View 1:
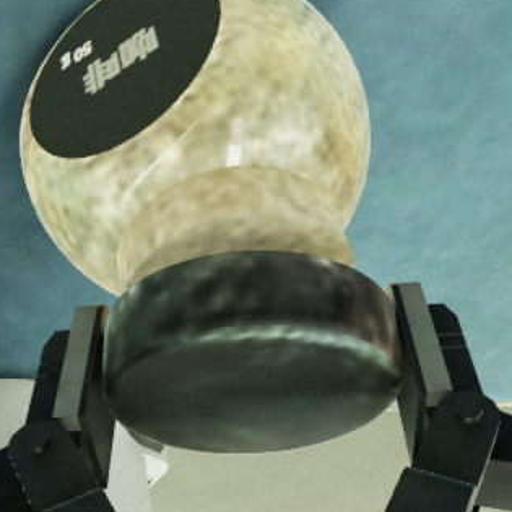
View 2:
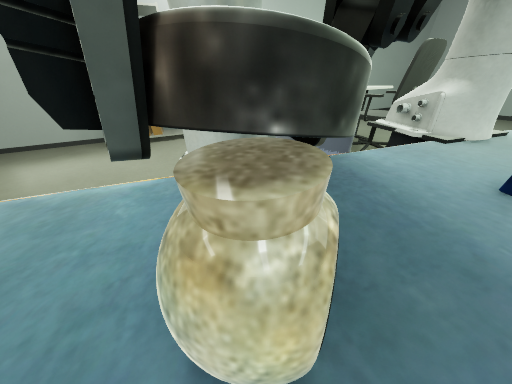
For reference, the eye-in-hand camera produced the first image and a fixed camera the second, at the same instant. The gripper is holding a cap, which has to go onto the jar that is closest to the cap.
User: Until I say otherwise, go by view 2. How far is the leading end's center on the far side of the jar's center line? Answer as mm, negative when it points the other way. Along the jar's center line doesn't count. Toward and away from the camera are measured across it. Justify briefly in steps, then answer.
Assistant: View 2: leading end at (248, 127), jar at (252, 157)
View 1: leading end at (250, 334), jar at (240, 293)
Let g be the gap along the axis, d the offset away from view 2's camera, and s the offset to the right in view 2
s ≈ -1.1 mm
In view 2 it looks 10.0 mm out along the axis: 0.93 g + 0.36 d = 10.0
In view 1 it looks -0.5 mm across the axis (right is positive): -0.69 d - 0.72 s = -0.5
Solving: g = 10.0 mm, d = 1.9 mm
Final answer: 1.9

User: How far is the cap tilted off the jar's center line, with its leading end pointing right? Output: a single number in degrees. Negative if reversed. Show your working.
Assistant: Leading end at (248, 127)
10 mm back along its center line: (249, 94)
If it were straight, that would be at (246, 93)
The difference has a component of 3.4 px right
At about 3.18 px/mm, that's 3.4 / 3.18 = 1.1 mm
Its back end leans asin(1.1 / 10) = 6° that way, so its leading end points left
Final answer: -6

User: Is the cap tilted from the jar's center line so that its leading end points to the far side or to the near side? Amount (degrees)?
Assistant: 10° to the near side

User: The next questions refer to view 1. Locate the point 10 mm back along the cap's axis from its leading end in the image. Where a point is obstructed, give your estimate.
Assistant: (252, 374)

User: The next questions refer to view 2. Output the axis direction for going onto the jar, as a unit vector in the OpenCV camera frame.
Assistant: [0.04, 0.84, 0.54]

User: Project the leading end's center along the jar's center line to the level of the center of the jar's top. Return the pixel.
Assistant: (249, 155)

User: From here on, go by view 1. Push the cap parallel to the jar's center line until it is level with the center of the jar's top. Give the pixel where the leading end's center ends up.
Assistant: (239, 298)
